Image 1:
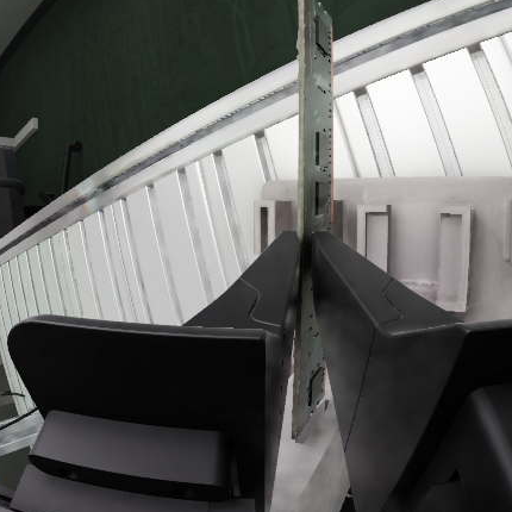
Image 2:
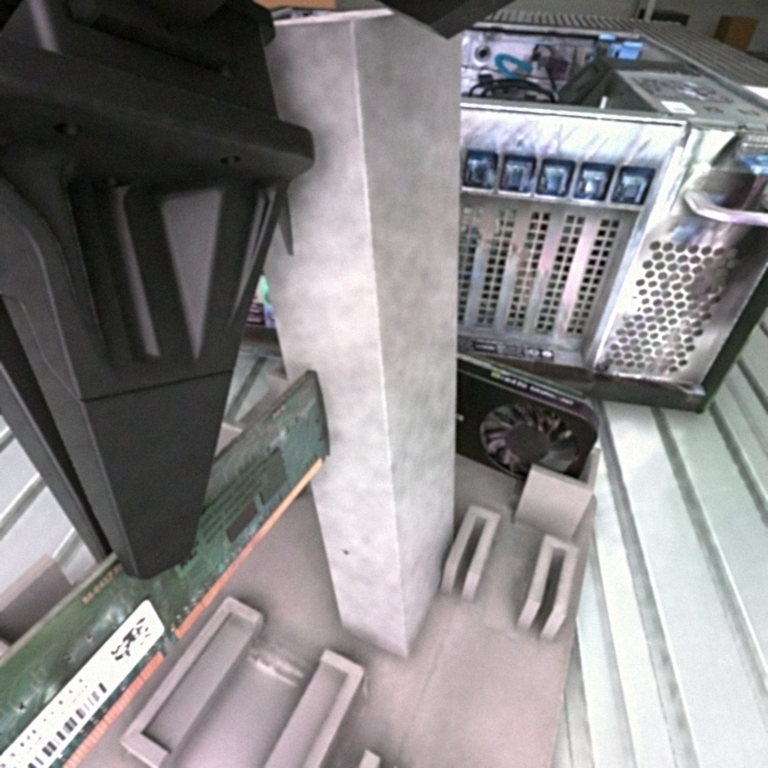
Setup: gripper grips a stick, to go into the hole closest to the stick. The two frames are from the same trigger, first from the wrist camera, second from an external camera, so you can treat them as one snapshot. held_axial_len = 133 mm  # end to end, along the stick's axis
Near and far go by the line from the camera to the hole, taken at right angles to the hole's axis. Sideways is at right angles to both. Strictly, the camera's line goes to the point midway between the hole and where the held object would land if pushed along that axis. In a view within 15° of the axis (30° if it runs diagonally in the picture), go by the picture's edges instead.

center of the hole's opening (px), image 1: x=314, y=419

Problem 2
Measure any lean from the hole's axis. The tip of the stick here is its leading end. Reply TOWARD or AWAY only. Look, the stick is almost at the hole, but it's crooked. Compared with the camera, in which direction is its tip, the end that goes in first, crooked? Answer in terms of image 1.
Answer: AWAY
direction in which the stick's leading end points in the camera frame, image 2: [0.45, -0.54, 0.71]
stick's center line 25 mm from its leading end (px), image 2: x=261, y=477
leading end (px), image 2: x=318, y=416
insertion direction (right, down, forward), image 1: [-0.01, 1.00, 0.02]
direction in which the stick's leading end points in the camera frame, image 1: [-0.01, 1.00, 0.05]
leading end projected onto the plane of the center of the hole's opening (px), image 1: x=309, y=421
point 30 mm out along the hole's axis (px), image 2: x=256, y=491

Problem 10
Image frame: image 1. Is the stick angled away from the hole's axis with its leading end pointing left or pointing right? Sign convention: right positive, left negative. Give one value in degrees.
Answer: -0.6
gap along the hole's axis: 2.5 mm

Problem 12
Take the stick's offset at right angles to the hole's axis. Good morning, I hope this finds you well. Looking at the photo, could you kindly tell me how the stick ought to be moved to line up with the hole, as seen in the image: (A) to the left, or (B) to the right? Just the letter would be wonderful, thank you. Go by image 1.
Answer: B

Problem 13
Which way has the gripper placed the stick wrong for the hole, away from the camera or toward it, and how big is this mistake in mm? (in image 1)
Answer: Toward the camera, 1.6 mm.

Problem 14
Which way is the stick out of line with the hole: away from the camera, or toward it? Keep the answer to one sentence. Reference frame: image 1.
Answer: It is out of line toward the camera.
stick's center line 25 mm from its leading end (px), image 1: x=313, y=347
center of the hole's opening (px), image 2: x=320, y=415
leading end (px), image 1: x=309, y=415
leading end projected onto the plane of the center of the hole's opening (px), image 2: x=322, y=411
